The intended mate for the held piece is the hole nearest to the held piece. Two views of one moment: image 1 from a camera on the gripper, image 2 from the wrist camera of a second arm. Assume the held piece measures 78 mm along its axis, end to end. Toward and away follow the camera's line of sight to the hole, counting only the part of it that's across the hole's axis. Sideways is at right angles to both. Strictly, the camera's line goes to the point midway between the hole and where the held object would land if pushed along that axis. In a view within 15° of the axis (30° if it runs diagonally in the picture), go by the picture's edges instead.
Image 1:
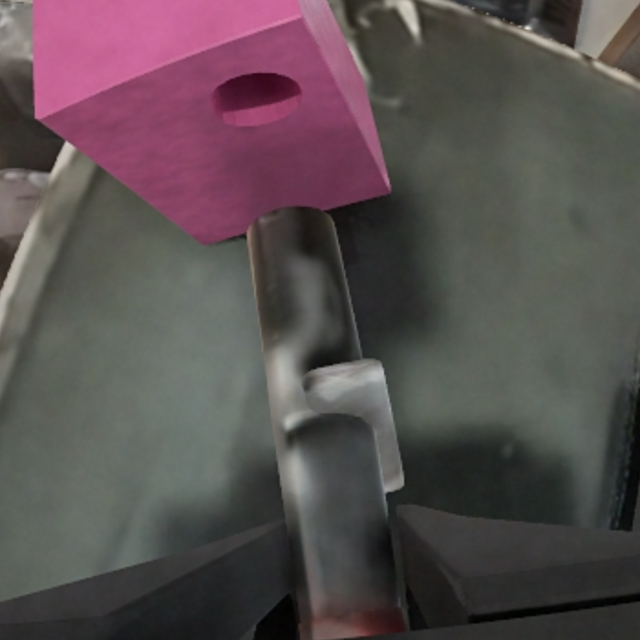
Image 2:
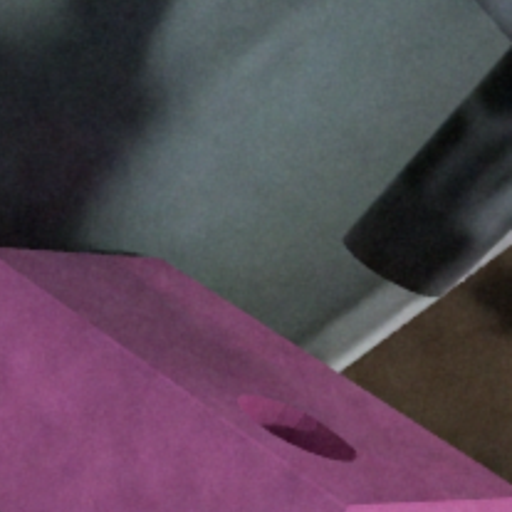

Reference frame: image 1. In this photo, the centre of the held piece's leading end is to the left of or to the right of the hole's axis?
Right
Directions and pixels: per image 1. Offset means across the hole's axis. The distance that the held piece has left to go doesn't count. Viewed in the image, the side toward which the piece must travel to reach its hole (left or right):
Left
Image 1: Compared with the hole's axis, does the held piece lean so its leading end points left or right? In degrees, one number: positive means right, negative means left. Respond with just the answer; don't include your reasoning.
0.6
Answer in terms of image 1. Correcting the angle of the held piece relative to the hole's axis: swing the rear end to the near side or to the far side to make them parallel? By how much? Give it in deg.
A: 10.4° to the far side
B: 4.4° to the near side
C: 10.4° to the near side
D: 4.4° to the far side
A
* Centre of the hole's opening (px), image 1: [255, 100]
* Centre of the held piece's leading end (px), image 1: [290, 230]
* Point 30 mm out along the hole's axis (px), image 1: [279, 232]
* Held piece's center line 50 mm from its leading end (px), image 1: [333, 492]
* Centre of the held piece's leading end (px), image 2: [392, 265]
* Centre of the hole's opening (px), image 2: [297, 427]
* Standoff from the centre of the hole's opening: 29.8 mm
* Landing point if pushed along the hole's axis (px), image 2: [285, 424]
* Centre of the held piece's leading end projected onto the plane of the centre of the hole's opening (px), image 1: [265, 99]
